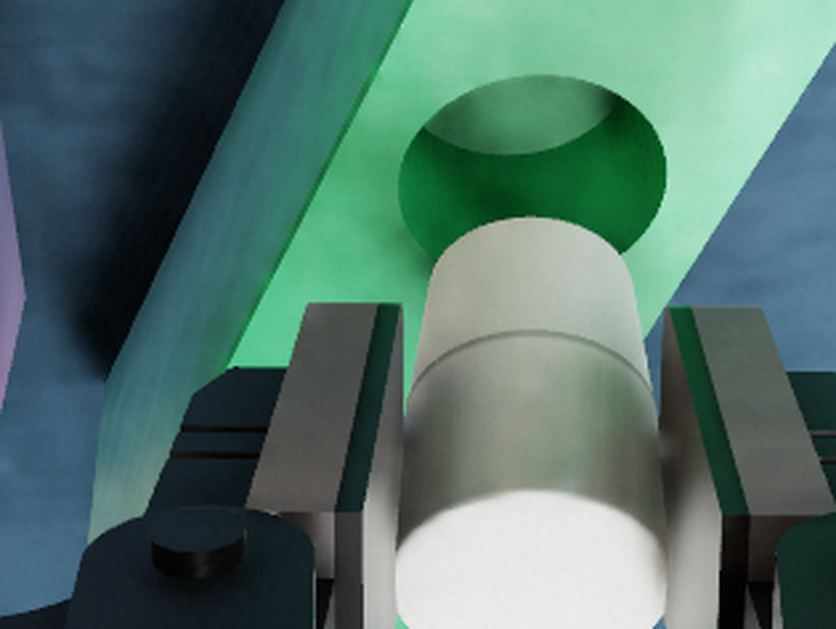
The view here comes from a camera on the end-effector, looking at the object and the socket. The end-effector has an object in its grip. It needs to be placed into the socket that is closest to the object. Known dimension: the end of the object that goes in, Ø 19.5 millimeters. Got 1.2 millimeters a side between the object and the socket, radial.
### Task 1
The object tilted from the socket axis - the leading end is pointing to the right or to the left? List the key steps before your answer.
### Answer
Leading end at [530, 289]
30 mm back along its center line: [531, 588]
If it were straight, that would be at [569, 573]
The difference has a component of 40.3 px to the left
At about 14.19 px/mm, that's 40.3 / 14.19 = 2.8 mm
Its back end leans asin(2.8 / 30) = 5° that way, so its leading end points to the right
So: Right

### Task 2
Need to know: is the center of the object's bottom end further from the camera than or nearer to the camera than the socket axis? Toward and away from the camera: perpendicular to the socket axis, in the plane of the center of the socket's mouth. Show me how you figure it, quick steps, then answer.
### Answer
Leading end at [530, 289], socket at [533, 184]
Gap along the axis ≈ 3.6 mm
Pushed straight in, it lands at [526, 260]
Its miss has a component of 74.2 px further from the camera
Scale that way ≈ 9.32 px/mm
Offset = 74.2 / 9.32 = 8.0 mm
So: Further

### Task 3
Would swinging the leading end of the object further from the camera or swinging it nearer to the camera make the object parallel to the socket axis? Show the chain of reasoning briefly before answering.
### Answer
If it were straight, the object would be seen about 42° from end-on
It's seen about 45° from end-on
Its back end leans 45 - 42 = 3° further from the camera, so its leading end points nearer to the camera
So: Further

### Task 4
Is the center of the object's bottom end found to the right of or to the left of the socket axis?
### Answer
Left

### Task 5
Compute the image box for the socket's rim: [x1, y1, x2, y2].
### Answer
[397, 75, 667, 286]

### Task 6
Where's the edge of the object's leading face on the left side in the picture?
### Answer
[428, 296]

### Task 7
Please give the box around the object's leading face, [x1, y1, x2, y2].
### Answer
[428, 213, 633, 360]

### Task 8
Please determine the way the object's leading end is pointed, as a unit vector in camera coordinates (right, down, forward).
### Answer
[-0.01, -0.62, 0.79]

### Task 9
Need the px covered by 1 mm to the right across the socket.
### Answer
12.3
